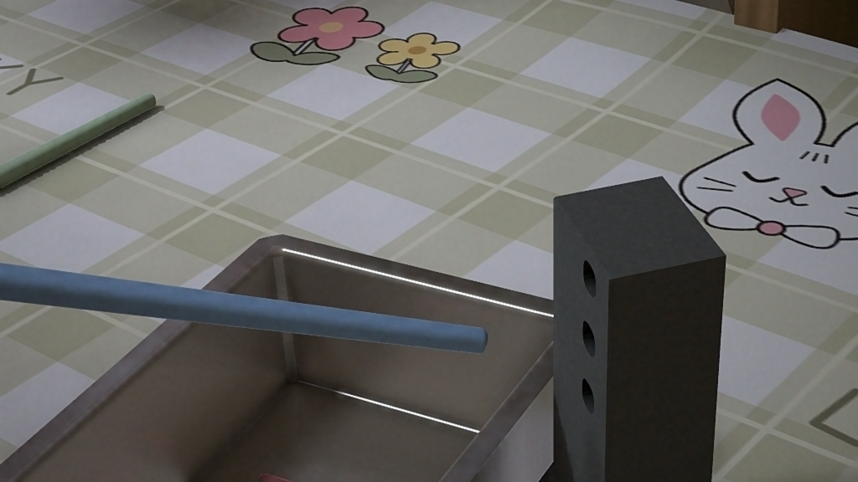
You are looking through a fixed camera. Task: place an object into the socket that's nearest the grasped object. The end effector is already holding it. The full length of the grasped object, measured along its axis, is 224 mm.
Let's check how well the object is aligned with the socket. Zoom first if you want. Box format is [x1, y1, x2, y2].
[330, 162, 650, 482]
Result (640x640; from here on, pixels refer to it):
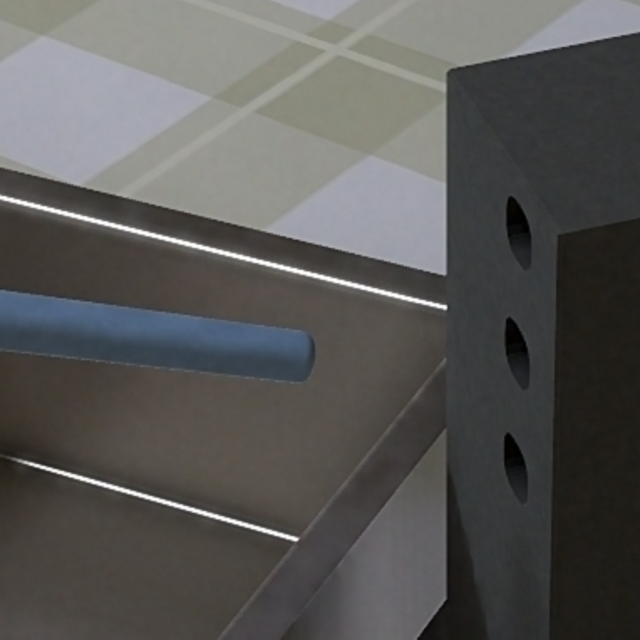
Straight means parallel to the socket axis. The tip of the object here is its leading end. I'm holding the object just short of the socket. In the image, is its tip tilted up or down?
Down
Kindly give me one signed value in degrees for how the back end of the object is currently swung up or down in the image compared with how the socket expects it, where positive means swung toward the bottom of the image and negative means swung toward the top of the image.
-18.5°
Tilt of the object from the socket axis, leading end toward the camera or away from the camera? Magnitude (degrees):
Toward, 0.4°
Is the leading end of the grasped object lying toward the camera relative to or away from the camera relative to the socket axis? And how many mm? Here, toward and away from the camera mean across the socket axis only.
Toward, 0.6 mm
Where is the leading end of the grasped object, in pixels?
(312, 358)
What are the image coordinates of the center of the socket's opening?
(517, 354)
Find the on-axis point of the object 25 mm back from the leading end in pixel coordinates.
(71, 328)
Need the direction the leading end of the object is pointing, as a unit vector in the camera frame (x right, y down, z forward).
[0.98, 0.13, 0.18]
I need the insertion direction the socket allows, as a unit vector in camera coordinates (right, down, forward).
[0.96, -0.19, 0.22]
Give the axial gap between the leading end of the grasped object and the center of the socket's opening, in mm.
21.5 mm
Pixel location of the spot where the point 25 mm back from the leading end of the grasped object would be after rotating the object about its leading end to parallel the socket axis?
(75, 408)
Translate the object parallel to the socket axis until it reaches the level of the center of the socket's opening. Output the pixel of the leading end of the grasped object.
(510, 317)
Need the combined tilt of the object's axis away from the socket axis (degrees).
18.5°
